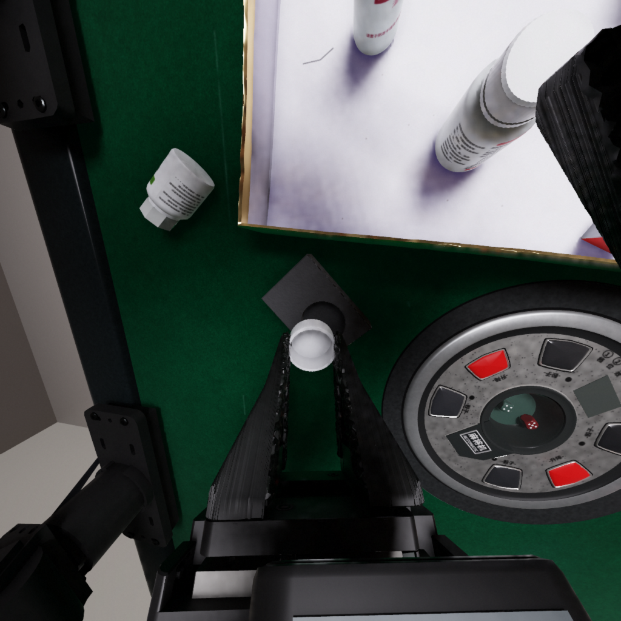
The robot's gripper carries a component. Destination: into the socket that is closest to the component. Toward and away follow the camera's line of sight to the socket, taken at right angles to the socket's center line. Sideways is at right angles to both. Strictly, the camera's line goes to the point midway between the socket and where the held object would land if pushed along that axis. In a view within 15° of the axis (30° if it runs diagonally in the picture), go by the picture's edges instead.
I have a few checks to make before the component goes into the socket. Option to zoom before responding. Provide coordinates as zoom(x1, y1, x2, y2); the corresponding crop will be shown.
zoom(280, 280, 380, 380)
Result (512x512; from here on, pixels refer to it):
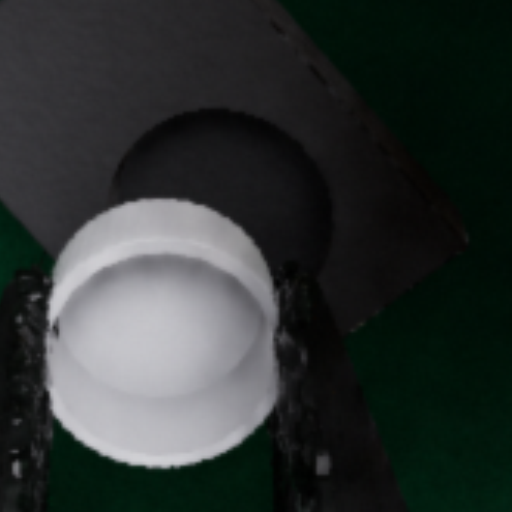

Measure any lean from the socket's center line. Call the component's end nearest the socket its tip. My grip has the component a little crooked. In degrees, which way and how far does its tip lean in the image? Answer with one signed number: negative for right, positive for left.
11°

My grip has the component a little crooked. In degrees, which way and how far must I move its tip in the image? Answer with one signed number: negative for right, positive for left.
-11°

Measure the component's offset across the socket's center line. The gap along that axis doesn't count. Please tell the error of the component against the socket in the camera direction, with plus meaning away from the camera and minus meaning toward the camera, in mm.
+3.4 mm

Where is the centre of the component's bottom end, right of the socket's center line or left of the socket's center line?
left

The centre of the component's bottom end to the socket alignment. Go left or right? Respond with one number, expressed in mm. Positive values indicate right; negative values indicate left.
+2.8
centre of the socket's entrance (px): (217, 220)
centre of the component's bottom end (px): (160, 301)
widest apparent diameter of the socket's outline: 229 px
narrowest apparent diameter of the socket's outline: 214 px
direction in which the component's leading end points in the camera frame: [0.00, -0.30, 0.95]
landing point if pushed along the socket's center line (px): (193, 232)
